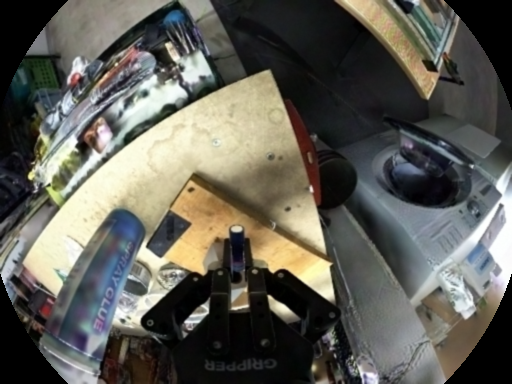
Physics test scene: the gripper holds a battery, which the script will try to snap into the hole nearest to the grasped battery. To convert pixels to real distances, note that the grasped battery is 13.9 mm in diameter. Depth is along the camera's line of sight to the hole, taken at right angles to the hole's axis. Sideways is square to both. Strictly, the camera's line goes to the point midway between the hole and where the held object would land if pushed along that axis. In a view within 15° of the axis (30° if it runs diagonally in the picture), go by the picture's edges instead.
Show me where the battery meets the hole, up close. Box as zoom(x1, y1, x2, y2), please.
zoom(190, 220, 290, 320)
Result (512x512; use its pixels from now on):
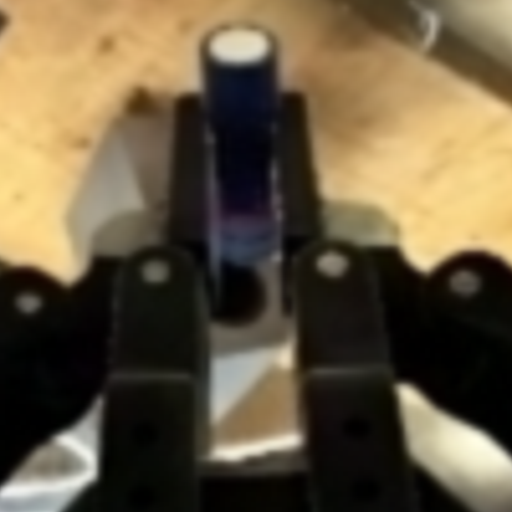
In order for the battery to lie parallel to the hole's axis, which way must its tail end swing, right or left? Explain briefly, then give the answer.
Leading end at (248, 245)
50 mm back along its center line: (239, 45)
If it were straight, that would be at (365, 85)
The difference has a component of 125.1 px left
At about 5.87 px/mm, that's 125.1 / 5.87 = 21.3 mm
Its tail end leans asin(21.3 / 50) = 25° that way, so its leading end points right
Answer: Right
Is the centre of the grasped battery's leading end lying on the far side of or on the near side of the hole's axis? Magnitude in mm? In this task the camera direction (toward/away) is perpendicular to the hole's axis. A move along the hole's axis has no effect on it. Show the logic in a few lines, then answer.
Leading end at (248, 245), hole at (223, 286)
Gap along the axis ≈ 17.2 mm
Pushed straight in, it lands at (216, 287)
Its miss has a component of 5.2 px to the near side
Scale that way ≈ 3.53 px/mm
Offset = 5.2 / 3.53 = 1.5 mm
Answer: Near side, 1.5 mm
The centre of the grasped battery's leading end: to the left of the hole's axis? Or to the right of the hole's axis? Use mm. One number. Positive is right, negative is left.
-1.0
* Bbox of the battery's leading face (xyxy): [214, 222, 281, 270]
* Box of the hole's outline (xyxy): [186, 254, 259, 319]
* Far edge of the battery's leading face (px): (262, 224)
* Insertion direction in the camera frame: [-0.45, 0.78, 0.43]
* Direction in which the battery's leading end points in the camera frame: [-0.02, 0.92, 0.40]
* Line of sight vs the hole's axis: 39°
